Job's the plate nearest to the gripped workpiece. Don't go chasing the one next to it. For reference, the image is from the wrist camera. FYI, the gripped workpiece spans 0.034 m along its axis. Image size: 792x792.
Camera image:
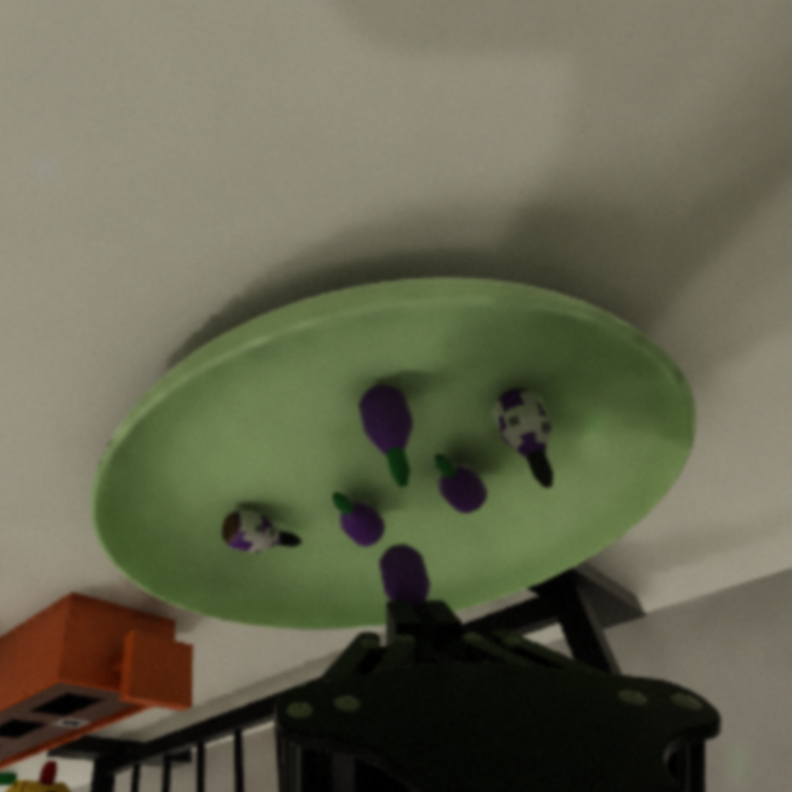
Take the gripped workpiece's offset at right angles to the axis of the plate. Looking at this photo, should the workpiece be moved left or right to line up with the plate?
It should be moved left.

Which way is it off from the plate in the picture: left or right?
Right

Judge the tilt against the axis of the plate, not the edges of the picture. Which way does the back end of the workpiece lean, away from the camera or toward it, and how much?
Toward the camera, 6.6 degrees.

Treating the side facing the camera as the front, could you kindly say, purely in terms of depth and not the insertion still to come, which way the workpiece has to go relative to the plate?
Toward the front
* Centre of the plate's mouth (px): (385, 523)
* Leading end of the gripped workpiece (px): (398, 552)
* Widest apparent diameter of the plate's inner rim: 597 px
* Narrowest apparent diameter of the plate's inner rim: 306 px
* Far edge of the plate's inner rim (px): (408, 620)
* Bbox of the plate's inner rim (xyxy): [97, 306, 689, 628]
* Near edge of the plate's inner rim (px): (337, 321)
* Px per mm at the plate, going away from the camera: 1.4
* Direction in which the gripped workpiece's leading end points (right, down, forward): [-0.05, -0.65, 0.76]
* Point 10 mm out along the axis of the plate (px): (391, 550)
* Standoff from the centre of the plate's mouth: 6 mm
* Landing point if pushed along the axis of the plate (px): (394, 535)
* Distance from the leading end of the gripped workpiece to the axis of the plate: 11 mm
